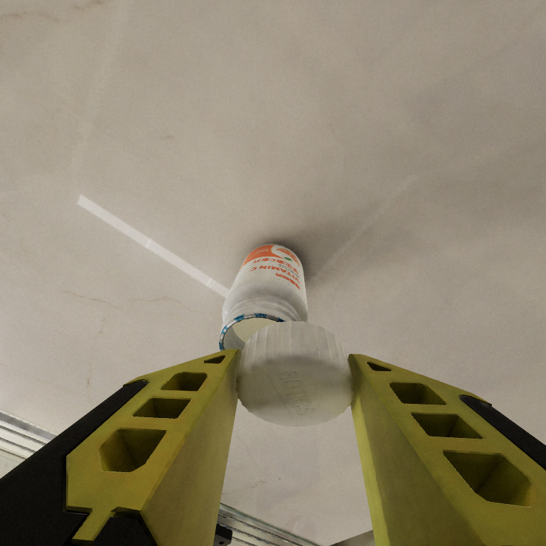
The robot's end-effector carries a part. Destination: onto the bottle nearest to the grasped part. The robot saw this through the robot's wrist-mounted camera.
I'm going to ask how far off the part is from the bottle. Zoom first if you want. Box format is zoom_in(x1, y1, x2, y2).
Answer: zoom_in(160, 200, 410, 450)
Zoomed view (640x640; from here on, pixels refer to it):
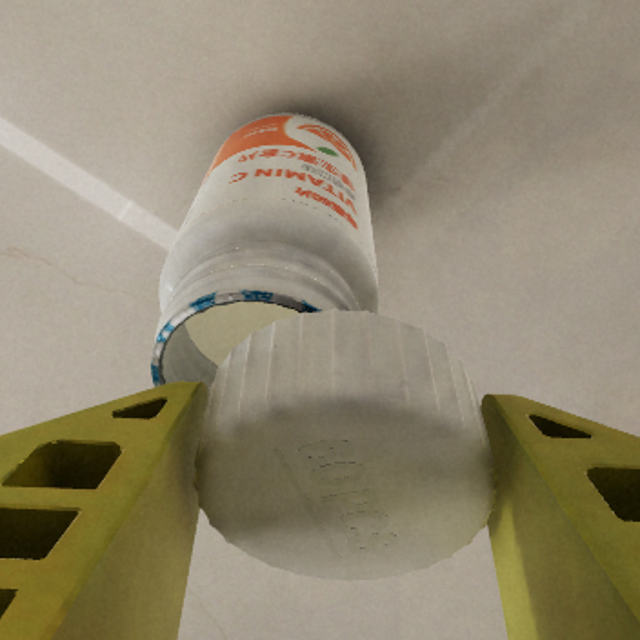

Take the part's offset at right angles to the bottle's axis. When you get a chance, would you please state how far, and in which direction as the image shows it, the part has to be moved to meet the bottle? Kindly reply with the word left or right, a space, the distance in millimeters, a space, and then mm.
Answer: left 14.1 mm

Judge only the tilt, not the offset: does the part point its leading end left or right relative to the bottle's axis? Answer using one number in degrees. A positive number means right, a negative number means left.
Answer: -1

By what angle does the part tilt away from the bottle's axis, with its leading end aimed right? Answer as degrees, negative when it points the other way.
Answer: -1

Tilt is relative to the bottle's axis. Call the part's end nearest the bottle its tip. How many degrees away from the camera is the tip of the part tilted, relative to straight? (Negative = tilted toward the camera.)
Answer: -3°

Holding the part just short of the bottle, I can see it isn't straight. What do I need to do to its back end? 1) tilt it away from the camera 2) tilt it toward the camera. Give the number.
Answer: 2

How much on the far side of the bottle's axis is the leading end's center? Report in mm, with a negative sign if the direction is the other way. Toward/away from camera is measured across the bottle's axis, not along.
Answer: 0.5

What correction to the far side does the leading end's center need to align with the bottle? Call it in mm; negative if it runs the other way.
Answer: -0.5
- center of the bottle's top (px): (255, 381)
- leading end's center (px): (341, 410)
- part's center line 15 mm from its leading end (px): (342, 499)
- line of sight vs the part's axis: 49 degrees
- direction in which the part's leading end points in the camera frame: [0.06, -0.48, 0.87]
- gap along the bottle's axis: 4.2 mm
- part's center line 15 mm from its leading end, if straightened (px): (342, 495)
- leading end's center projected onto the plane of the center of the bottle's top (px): (340, 391)
